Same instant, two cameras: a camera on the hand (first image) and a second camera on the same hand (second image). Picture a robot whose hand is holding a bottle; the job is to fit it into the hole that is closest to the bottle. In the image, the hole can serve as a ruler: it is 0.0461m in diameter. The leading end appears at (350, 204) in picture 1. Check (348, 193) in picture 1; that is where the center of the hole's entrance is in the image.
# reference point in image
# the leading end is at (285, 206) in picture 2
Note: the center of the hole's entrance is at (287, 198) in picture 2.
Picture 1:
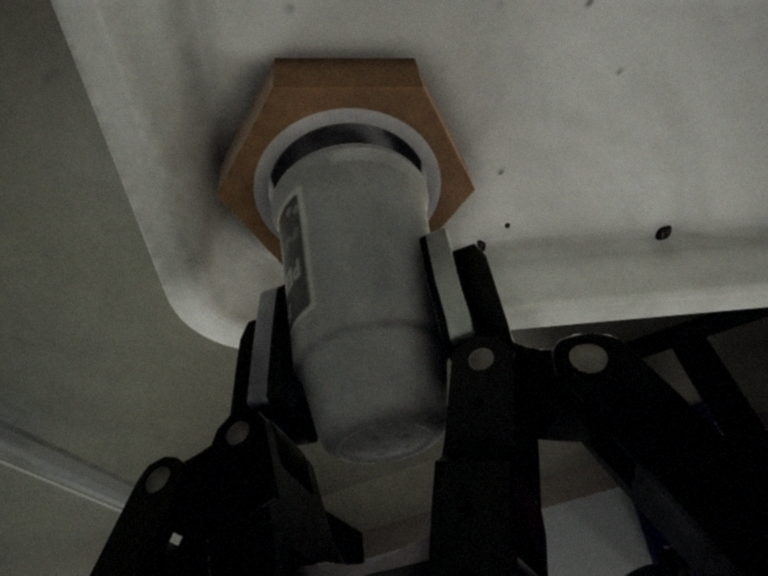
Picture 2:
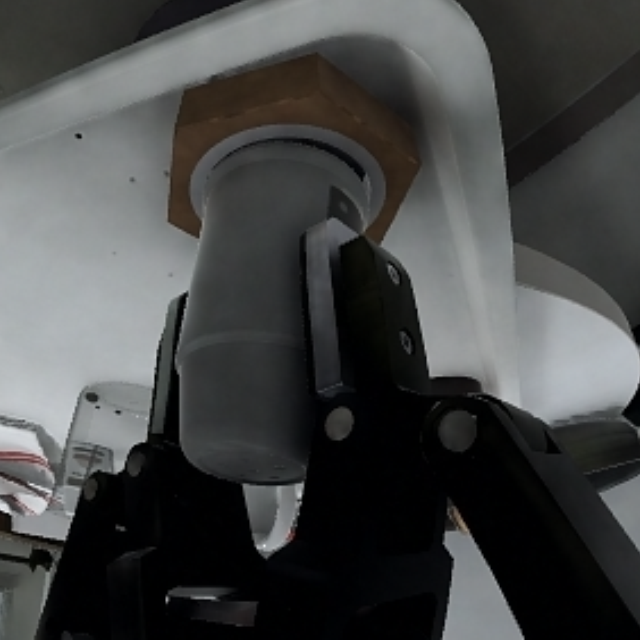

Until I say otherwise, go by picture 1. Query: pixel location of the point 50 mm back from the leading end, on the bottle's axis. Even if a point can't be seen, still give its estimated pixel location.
(372, 353)
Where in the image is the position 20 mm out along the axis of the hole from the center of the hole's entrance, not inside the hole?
(353, 238)
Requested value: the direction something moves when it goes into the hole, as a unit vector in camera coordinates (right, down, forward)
[-0.10, -0.72, 0.69]
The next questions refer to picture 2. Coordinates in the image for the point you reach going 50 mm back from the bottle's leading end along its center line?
(266, 369)
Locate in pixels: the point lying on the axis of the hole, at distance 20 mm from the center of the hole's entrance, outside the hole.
(287, 257)
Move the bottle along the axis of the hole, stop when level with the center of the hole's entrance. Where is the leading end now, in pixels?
(285, 196)
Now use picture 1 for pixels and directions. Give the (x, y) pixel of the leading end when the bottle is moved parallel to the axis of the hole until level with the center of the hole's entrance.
(349, 196)
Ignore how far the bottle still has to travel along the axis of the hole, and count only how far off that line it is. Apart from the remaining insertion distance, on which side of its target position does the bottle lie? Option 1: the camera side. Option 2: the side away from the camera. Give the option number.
2
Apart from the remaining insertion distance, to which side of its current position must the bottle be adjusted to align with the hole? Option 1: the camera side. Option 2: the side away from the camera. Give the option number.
1
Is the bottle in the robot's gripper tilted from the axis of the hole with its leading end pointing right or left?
Left
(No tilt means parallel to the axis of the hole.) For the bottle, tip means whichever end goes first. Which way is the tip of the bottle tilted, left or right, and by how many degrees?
Left, 2.0 degrees
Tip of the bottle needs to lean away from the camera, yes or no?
Yes
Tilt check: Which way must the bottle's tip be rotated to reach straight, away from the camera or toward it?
The tip must be rotated 6.9° away from the camera.
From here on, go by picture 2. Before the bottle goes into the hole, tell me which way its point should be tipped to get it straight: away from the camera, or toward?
Toward
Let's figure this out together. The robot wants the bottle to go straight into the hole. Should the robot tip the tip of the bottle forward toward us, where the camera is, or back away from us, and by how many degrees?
Forward toward us, 5.5 degrees.
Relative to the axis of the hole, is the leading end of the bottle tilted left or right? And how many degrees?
Right, 4.5°
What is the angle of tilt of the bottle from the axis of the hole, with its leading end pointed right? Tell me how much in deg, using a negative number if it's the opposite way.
4.5
